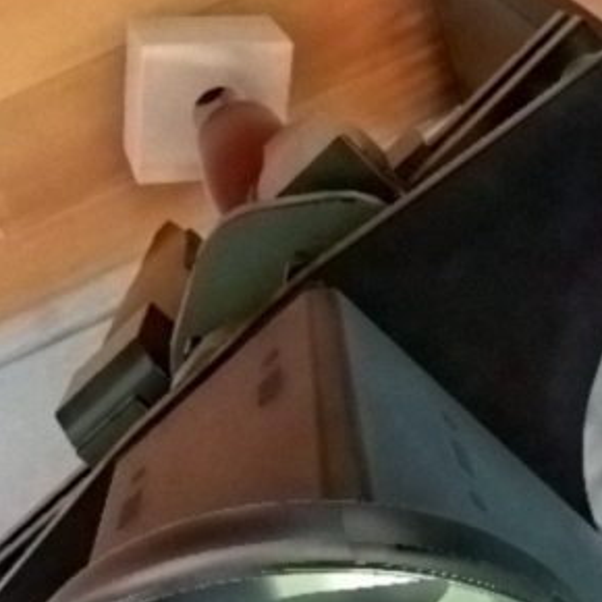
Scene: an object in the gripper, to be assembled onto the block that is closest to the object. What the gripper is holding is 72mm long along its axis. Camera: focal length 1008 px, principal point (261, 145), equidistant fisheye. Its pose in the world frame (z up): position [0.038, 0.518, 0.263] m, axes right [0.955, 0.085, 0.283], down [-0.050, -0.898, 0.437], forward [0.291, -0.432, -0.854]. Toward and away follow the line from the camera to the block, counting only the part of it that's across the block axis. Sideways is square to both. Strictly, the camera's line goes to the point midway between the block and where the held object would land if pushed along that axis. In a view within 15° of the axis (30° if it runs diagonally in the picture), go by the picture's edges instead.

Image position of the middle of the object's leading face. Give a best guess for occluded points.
(240, 140)
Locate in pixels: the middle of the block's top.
(214, 114)
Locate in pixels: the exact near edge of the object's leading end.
(219, 104)
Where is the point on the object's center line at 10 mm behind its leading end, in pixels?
(250, 162)
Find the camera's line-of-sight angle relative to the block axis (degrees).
28°
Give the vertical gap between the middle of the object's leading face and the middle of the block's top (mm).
6.6 mm
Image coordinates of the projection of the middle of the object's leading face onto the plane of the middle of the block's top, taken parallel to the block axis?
(231, 125)
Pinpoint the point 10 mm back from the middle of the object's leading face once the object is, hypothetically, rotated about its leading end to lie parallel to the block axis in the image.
(254, 164)
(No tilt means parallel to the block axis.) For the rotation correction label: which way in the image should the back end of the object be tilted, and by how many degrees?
Right, 3°
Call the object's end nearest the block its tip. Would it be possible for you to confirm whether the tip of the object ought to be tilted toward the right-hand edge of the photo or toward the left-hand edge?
It ought to be tilted toward the left-hand edge.
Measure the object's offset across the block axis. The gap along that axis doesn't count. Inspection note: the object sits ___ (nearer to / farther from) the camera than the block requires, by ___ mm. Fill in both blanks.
Farther from, 4.1 mm
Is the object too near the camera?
No
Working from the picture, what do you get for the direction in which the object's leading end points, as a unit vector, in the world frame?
[0.08, -0.04, -1.00]
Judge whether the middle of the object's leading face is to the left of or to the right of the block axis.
right
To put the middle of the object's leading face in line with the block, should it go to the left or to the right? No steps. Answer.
left
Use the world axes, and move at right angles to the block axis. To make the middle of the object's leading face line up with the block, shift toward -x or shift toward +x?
-x
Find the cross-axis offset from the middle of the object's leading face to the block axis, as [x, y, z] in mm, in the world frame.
[-3.6, 2.6, 0.0]
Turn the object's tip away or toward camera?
toward
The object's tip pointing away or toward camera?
away
